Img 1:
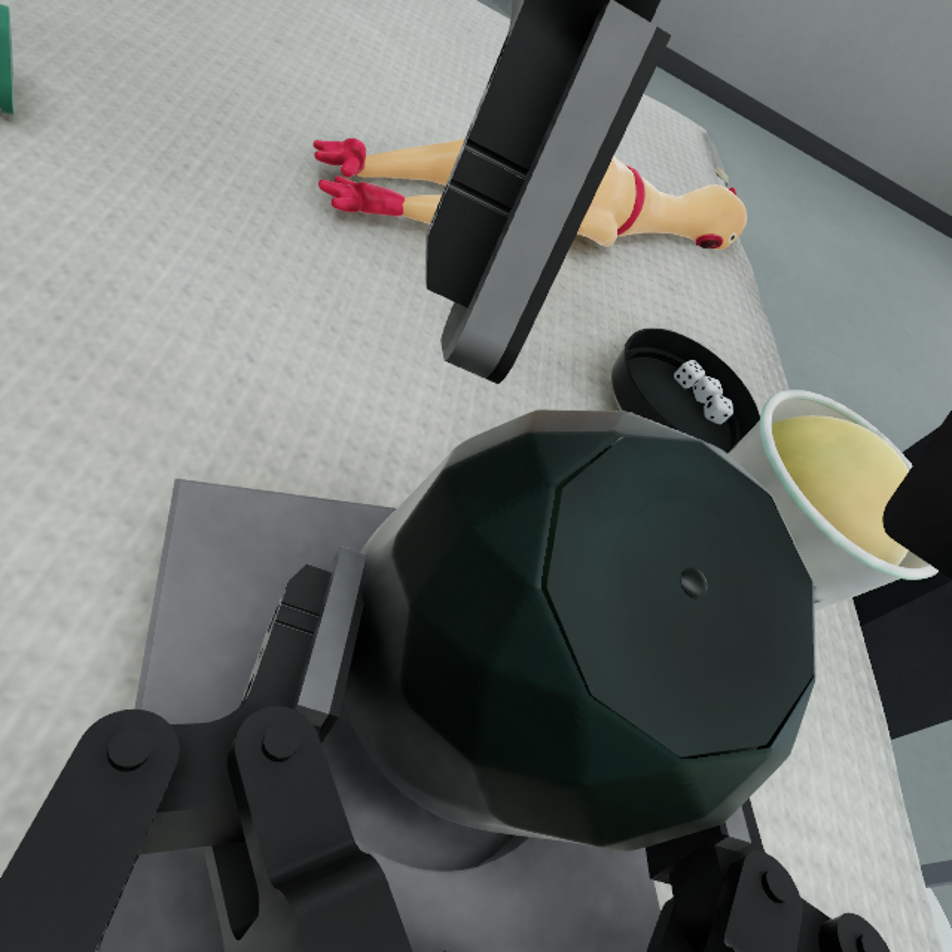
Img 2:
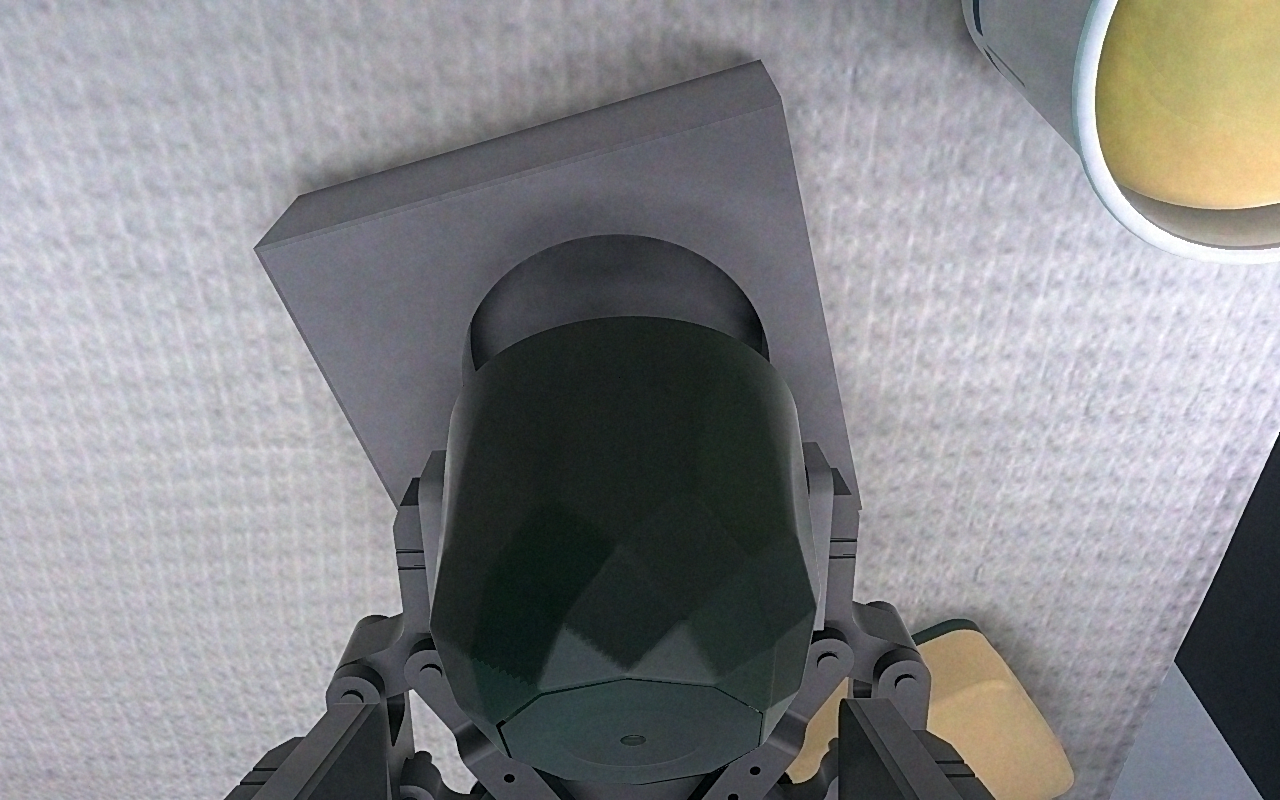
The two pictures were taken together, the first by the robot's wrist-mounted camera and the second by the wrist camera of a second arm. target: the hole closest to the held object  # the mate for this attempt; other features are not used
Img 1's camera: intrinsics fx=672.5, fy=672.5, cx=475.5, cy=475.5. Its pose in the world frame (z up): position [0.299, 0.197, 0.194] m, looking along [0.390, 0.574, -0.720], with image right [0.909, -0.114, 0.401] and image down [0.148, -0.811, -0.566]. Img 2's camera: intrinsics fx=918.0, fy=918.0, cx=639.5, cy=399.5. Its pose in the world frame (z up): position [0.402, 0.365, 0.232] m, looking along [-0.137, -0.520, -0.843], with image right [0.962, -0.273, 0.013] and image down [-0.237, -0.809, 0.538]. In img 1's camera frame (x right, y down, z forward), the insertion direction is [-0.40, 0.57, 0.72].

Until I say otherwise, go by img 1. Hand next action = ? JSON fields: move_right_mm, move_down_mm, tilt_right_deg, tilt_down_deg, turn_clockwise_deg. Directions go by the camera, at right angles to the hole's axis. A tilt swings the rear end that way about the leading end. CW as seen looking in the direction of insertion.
{"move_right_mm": -2.6, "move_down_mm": 2.8, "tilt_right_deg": 2, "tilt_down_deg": -16, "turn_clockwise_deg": 0}
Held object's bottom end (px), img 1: (504, 640)
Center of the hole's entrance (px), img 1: (441, 697)
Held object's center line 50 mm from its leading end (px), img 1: (626, 601)
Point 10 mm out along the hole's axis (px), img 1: (456, 683)
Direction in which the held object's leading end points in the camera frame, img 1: [-0.36, 0.34, 0.87]
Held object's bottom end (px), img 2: (625, 440)
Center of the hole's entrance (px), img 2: (617, 378)
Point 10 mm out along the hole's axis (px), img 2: (616, 400)
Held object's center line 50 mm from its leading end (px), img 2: (629, 651)
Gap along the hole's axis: 31.7 mm
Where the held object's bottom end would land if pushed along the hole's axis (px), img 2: (625, 367)
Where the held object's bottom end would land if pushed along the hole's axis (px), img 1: (451, 688)
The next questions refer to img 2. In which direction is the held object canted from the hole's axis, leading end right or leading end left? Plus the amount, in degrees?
Left, 1°
